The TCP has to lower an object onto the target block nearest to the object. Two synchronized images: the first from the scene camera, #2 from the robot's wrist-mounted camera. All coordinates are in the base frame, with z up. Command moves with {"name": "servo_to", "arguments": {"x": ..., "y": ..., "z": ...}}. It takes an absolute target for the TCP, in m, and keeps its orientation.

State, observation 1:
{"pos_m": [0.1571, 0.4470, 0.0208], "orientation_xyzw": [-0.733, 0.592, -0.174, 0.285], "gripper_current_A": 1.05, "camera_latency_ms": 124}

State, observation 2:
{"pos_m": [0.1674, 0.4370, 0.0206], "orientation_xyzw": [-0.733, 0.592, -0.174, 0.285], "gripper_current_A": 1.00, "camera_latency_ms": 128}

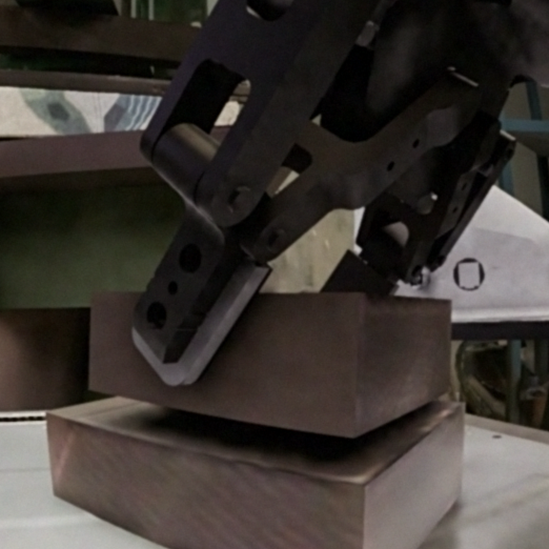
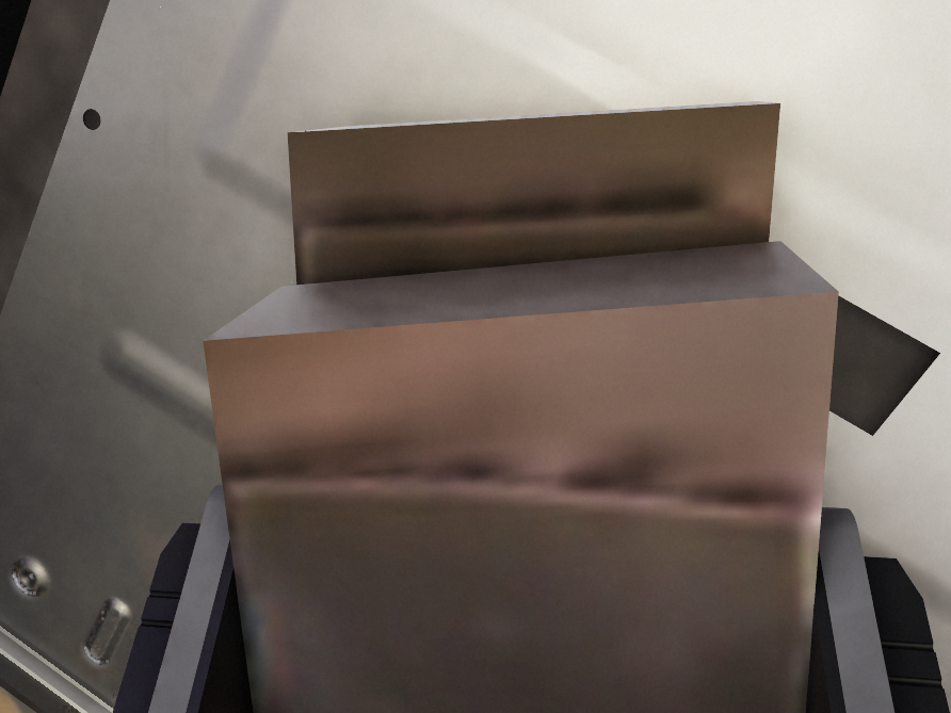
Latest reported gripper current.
1.00 A
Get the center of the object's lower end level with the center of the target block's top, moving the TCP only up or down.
{"name": "servo_to", "arguments": {"x": 0.1674, "y": 0.4370, "z": 0.0142}}
